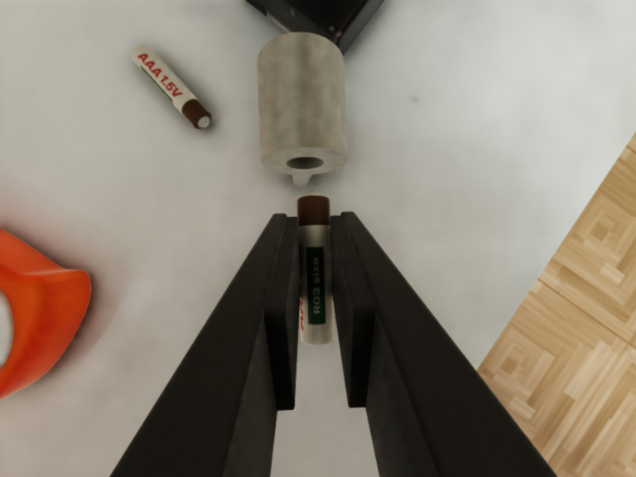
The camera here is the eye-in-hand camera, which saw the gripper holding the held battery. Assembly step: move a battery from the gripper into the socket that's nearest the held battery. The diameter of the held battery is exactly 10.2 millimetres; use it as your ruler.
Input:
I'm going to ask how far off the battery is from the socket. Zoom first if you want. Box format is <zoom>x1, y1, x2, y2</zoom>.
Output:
<zoom>130, 60, 420, 350</zoom>
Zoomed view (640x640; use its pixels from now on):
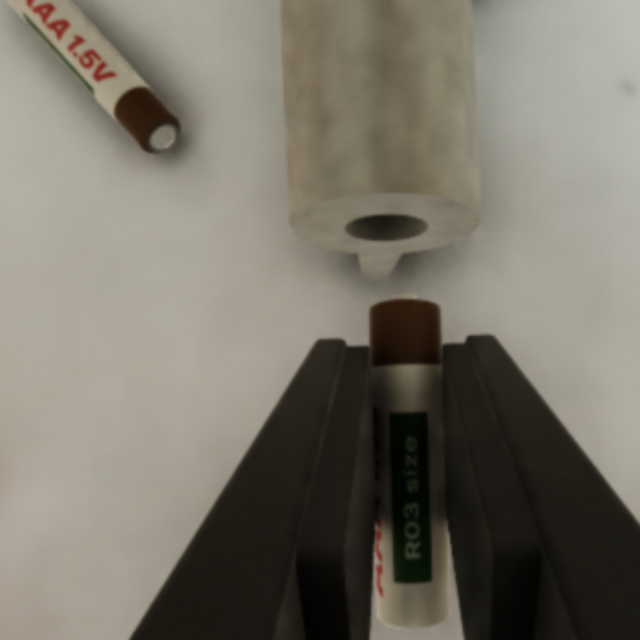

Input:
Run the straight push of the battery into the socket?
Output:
Not yet. Shift the battery 2.2 mm to the left and 10.2 mm further from the camera. Then push it straight in.

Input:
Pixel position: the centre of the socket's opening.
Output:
[386, 228]

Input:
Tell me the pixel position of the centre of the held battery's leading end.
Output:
[404, 296]

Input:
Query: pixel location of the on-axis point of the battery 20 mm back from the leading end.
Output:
[408, 439]

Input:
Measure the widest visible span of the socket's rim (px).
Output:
84

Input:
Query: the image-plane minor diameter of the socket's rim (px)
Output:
27

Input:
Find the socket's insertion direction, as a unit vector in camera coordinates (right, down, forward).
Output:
[-0.04, -1.00, 0.01]

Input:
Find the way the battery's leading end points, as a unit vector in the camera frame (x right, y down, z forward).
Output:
[-0.03, -1.00, 0.03]

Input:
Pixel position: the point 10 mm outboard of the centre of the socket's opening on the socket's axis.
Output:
[389, 291]

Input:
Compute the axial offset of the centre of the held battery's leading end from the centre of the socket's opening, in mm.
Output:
12.8

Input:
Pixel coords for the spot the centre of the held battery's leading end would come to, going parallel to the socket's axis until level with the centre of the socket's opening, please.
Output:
[400, 205]
